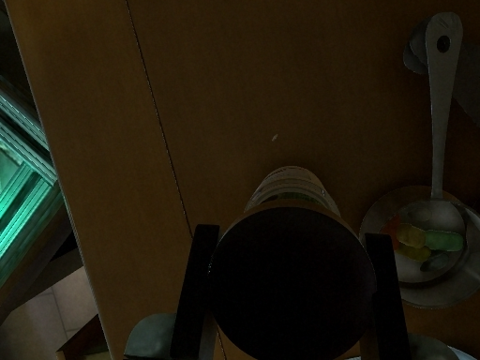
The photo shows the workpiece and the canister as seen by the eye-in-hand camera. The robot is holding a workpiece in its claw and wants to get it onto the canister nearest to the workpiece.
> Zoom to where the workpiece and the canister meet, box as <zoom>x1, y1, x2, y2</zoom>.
<zoom>110, 90, 380, 360</zoom>
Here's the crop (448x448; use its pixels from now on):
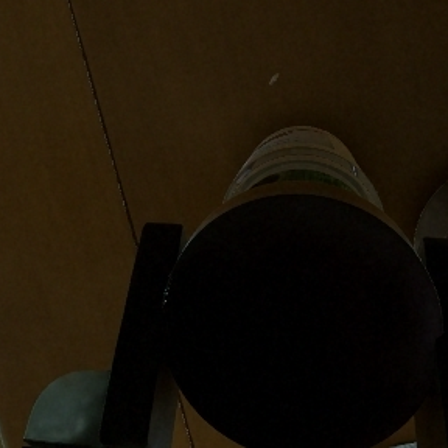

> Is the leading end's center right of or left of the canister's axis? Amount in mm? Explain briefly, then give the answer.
Leading end at [297, 303], canister at [300, 242]
Gap along the axis ≈ 33.6 mm
Pushed straight on, it lands at [298, 249]
Its miss has a component of 1.4 px left
Scale that way ≈ 4.36 px/mm
Offset = 1.4 / 4.36 = 0.3 mm
Answer: 0.3 mm left

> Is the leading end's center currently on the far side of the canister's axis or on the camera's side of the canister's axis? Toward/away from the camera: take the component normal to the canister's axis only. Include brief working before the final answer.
Leading end at [297, 303], canister at [300, 242]
Gap along the axis ≈ 33.6 mm
Pushed straight on, it lands at [298, 249]
Its miss has a component of 7.9 px away from the camera
Scale that way ≈ 4.2 px/mm
Offset = 7.9 / 4.2 = 1.9 mm
Answer: far side

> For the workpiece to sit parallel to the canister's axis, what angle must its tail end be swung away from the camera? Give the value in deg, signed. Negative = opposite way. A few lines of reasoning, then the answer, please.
If it were straight, the workpiece would be seen about 21° from end-on
It's seen about 22° from end-on
Its tail end leans 22 - 21 = 1° away from the camera, so its leading end points towards the camera
Answer: -1

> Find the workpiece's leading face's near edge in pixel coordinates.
[299, 180]

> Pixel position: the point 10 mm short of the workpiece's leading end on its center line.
[297, 327]

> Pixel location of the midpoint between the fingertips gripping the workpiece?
[299, 248]

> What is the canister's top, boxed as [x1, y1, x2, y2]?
[219, 160, 385, 321]

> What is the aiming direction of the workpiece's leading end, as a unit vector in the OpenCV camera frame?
[0.14, -0.13, 0.98]

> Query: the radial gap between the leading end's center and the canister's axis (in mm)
1.9
